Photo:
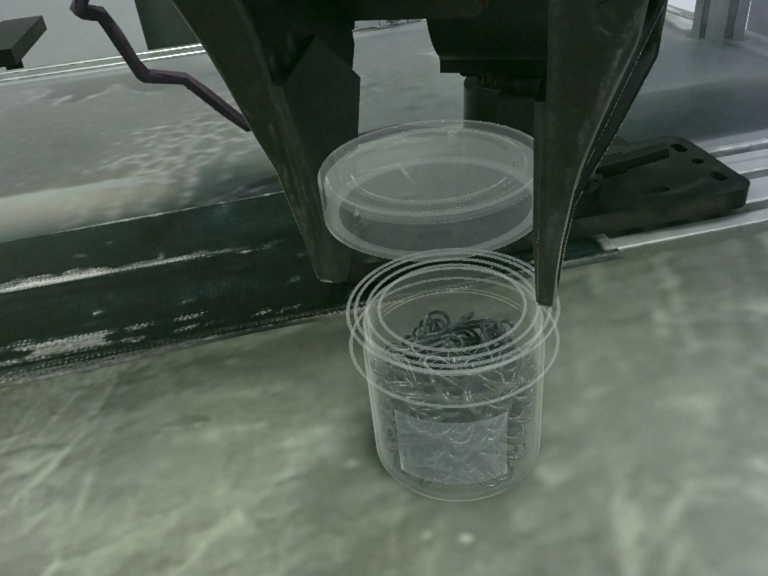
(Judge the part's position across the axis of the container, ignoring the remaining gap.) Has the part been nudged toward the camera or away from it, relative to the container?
Away from it
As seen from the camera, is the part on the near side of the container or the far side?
far
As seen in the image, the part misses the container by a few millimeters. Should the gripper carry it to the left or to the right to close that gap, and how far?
To the right, 3.1 mm
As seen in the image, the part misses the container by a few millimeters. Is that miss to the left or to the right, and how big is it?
To the left, 3.1 mm
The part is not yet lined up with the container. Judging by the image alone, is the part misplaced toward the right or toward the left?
Toward the left
